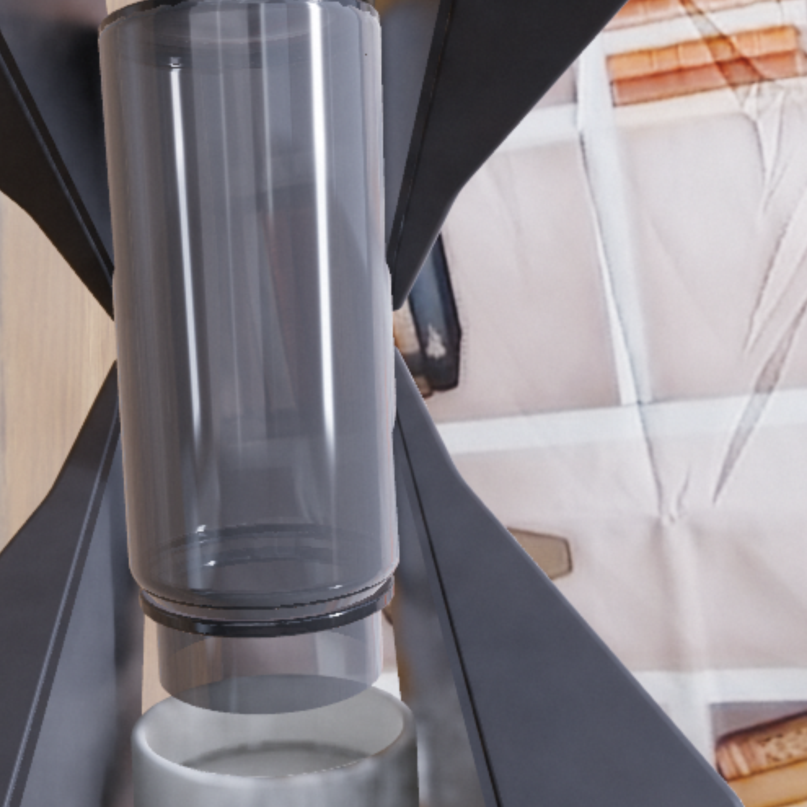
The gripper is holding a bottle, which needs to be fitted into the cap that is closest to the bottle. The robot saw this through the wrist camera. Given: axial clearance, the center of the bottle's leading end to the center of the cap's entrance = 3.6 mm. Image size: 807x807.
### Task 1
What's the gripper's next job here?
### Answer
Swing the bottle's rear end 3° to the far side, pivoting on its leading end. Shift the bottle 10 mm to the near side. Then push it straight in.
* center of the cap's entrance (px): [273, 719]
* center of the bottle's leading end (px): [270, 666]
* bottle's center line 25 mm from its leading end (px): [261, 483]
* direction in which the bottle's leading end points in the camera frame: [0.05, 1.00, 0.08]
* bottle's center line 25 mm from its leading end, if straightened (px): [263, 482]
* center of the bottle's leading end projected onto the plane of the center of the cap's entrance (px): [272, 692]
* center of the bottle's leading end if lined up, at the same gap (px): [272, 691]
